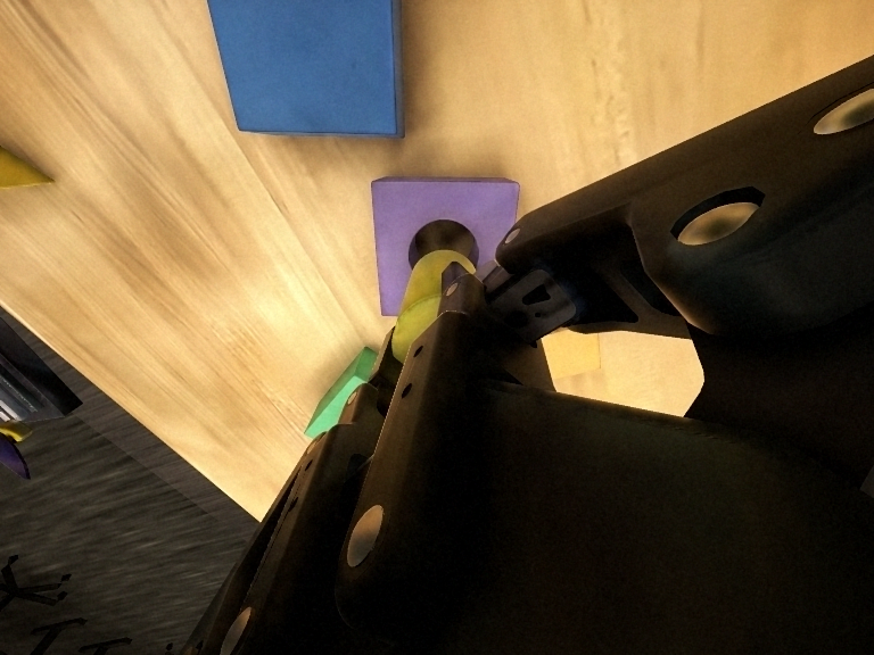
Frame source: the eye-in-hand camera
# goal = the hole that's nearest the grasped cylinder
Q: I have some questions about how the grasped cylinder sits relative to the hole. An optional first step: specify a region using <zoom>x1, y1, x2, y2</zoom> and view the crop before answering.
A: <zoom>320, 160, 540, 380</zoom>
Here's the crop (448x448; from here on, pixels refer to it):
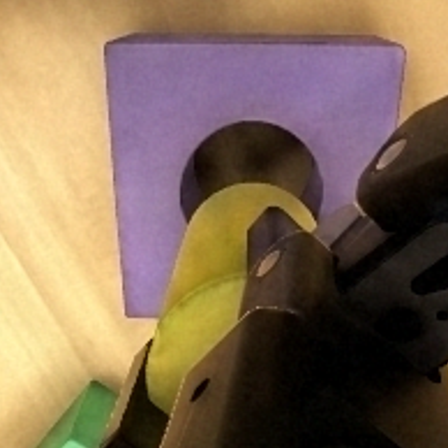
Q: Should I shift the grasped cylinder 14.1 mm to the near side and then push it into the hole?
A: Not yet. Tilt the grasped cylinder's back end 4° to the far side, pivoting on its leading end. Then make that move, and guide it straight in.
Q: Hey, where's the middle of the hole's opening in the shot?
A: (251, 195)
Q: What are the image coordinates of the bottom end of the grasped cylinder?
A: (252, 252)
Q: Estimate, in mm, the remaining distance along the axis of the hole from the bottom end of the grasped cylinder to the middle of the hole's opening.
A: 5.6 mm
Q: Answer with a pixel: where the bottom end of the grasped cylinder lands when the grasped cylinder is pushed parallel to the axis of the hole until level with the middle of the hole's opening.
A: (252, 245)
